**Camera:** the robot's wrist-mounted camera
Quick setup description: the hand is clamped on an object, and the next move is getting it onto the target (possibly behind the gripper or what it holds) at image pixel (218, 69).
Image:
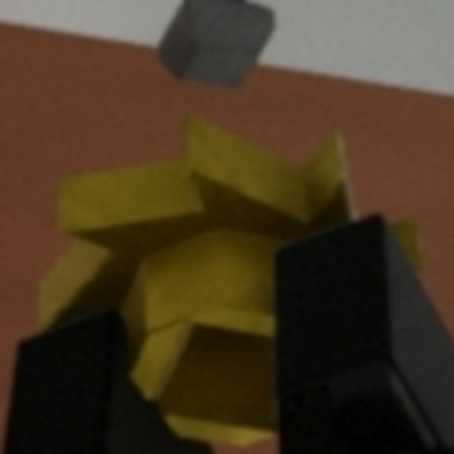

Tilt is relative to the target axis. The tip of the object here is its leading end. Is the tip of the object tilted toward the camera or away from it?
away

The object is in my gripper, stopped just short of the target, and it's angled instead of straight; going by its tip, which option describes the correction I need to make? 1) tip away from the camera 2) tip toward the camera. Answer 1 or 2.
2

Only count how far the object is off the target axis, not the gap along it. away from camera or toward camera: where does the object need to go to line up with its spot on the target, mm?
toward camera, 5 mm
